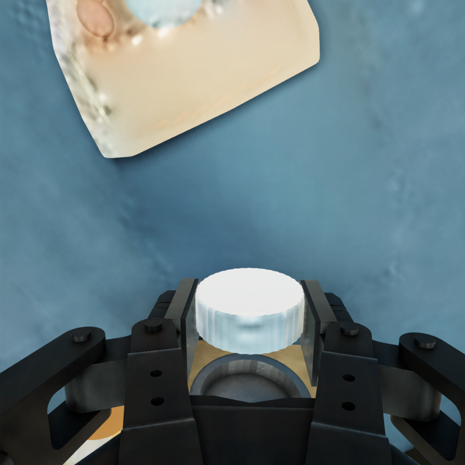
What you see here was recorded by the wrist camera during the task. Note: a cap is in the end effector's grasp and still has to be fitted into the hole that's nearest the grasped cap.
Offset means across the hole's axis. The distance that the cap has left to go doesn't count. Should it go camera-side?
Yes.
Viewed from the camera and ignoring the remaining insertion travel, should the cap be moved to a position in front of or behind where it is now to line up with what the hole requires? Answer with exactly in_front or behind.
in_front
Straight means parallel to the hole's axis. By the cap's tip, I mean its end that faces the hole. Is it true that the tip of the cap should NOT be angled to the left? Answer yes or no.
no
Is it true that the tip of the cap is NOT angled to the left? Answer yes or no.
yes
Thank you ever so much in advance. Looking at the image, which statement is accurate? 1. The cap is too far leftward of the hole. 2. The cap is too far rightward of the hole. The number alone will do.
1
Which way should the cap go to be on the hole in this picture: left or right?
right
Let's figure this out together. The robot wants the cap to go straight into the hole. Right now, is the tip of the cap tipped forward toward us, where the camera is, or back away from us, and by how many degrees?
Forward toward us, 11 degrees.
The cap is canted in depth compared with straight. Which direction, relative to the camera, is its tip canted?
Toward the camera
